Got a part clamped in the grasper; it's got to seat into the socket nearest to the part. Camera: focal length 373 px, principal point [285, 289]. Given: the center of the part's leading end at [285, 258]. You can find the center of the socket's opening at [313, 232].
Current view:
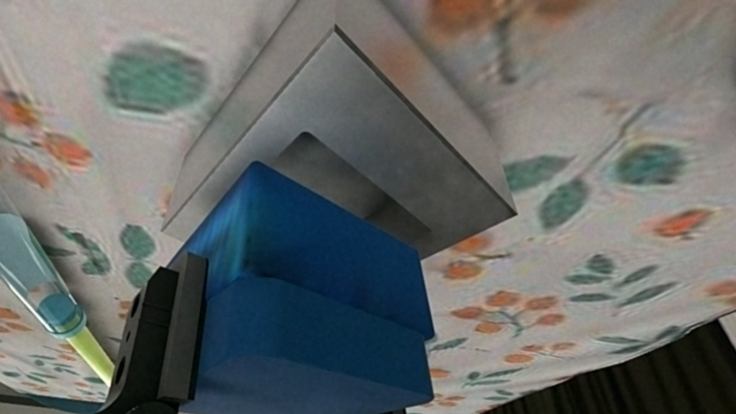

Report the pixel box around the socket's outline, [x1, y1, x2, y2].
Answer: [200, 128, 435, 292]

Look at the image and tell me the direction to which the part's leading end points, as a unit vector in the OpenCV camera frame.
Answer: [0.01, -0.87, 0.49]

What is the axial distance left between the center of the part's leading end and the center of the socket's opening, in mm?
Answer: 21.3 mm

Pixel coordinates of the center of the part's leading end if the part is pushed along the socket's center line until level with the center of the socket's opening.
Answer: [289, 212]

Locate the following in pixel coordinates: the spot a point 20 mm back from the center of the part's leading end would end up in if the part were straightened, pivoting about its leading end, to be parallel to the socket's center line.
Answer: [280, 309]

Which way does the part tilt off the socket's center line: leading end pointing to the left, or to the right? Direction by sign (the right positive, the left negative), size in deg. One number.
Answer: -4

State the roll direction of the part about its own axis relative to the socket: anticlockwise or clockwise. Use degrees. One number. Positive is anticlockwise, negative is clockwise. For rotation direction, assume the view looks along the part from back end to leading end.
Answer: +3

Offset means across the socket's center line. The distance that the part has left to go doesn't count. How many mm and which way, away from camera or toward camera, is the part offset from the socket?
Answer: 10.2 mm toward the camera.

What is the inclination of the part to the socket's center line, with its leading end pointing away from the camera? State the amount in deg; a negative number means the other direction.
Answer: -2

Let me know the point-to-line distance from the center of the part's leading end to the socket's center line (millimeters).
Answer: 14.0 mm
